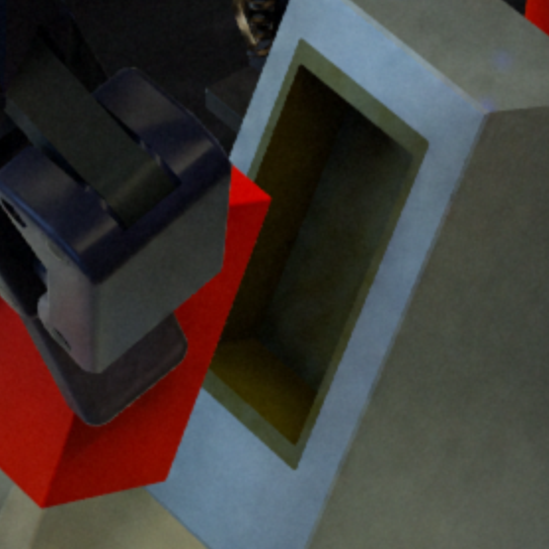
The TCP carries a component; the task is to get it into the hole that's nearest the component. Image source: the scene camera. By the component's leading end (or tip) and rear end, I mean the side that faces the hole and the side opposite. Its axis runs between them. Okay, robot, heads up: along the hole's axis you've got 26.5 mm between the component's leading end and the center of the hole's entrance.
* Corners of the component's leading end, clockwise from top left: (166, 106), (273, 198), (167, 482), (66, 387)
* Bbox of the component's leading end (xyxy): [66, 106, 273, 482]
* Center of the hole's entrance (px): (297, 256)
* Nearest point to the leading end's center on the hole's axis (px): (189, 271)
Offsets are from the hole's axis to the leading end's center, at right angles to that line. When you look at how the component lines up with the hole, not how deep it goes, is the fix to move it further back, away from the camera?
No
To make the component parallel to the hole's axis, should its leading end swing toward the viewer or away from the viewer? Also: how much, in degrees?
1° away
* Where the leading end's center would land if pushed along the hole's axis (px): (275, 280)
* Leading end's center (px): (167, 296)
